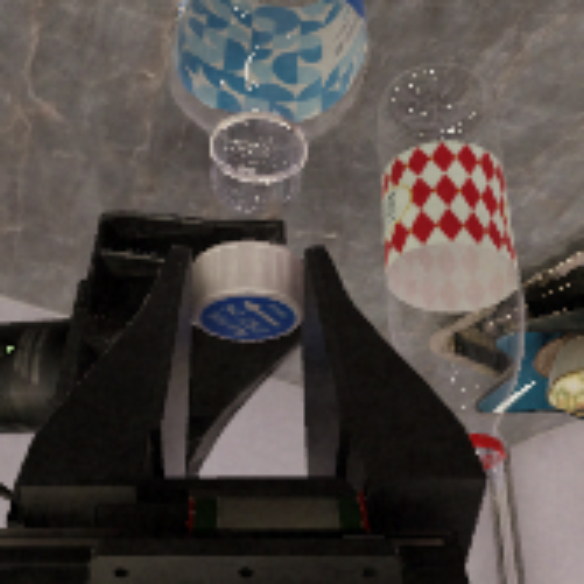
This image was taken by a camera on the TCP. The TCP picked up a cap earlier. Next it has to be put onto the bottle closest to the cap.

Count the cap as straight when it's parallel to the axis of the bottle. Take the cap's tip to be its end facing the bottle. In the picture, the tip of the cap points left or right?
left
